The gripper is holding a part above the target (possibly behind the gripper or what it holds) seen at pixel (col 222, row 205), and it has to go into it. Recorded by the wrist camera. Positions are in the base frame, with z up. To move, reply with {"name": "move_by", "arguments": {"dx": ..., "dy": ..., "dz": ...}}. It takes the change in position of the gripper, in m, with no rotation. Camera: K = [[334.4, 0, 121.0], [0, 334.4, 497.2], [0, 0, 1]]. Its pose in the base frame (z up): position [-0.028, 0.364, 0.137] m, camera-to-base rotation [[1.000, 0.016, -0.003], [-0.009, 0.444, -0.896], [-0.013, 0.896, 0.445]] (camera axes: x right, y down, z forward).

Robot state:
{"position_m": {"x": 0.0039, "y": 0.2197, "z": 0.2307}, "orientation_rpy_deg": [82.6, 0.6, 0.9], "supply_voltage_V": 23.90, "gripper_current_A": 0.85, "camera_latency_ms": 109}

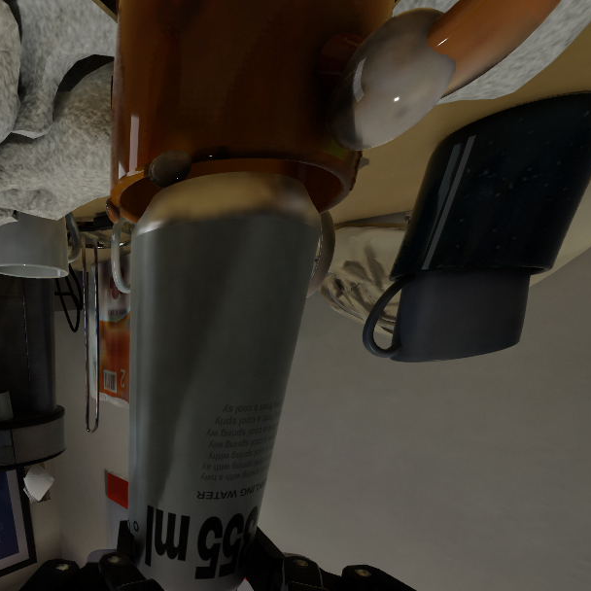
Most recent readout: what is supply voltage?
23.90 V

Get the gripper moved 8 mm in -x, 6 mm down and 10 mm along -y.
{"name": "move_by", "arguments": {"dx": -0.0080, "dy": -0.0100, "dz": -0.0060}}
